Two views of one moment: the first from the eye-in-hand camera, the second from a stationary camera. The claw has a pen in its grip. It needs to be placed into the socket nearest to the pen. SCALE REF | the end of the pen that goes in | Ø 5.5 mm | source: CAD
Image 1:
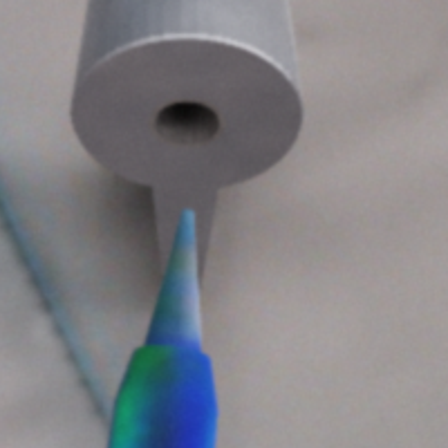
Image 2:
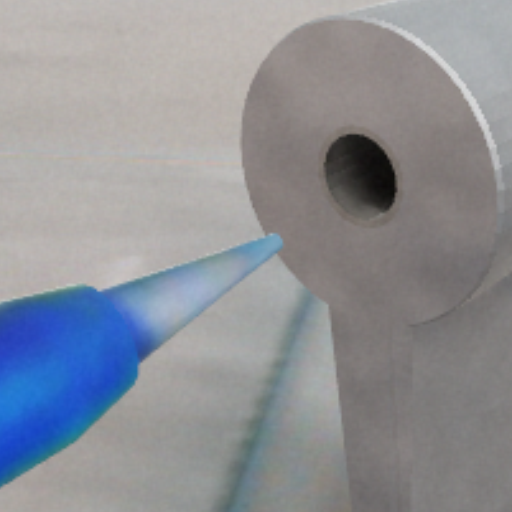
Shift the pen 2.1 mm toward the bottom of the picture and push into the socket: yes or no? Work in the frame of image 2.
No. That move goes the wrong way. Tilt the pen's back end 3° toward the top of the picture and 7° toward the viewer, pivoting on its leading end. Shift the pen 2.1 mm toward the top of the picture. Then slide it straight in.
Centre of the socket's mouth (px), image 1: (187, 124)
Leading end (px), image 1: (187, 212)
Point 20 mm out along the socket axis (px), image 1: (185, 257)
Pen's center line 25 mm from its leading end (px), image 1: (165, 413)
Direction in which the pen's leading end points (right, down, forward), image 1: [0.11, -0.82, 0.56]
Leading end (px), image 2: (276, 241)
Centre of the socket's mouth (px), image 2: (359, 177)
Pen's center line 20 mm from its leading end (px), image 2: (83, 346)
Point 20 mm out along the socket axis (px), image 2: (208, 244)
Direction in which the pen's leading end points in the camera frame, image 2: [0.62, -0.35, 0.71]
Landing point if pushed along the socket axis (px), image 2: (362, 200)
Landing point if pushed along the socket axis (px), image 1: (188, 135)
